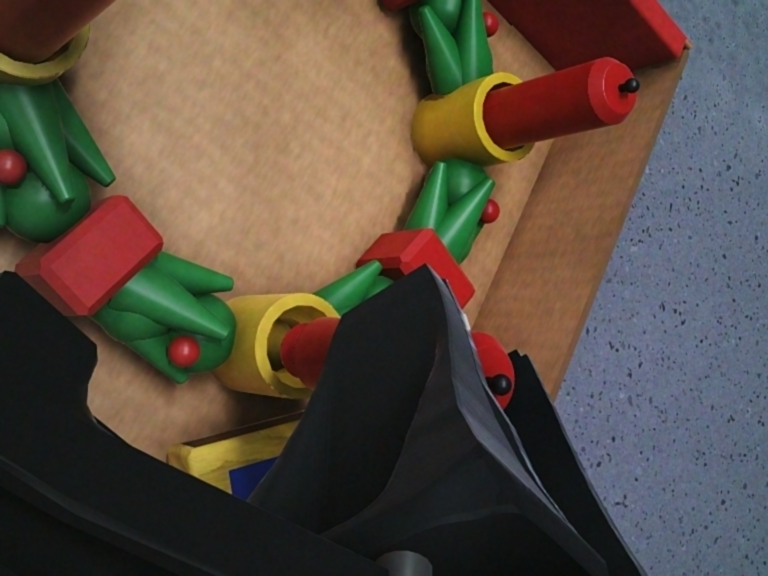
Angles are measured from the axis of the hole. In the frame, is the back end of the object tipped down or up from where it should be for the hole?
down

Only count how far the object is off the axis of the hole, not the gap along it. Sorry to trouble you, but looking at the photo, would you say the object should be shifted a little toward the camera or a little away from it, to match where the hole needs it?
away

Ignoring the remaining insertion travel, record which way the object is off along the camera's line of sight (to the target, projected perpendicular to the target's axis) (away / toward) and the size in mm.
Toward, 2.8 mm

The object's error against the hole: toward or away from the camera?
Toward

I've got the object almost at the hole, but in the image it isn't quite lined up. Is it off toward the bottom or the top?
bottom

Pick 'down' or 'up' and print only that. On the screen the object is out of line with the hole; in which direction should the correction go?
up

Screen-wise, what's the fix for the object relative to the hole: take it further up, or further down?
Take it further up on the screen.
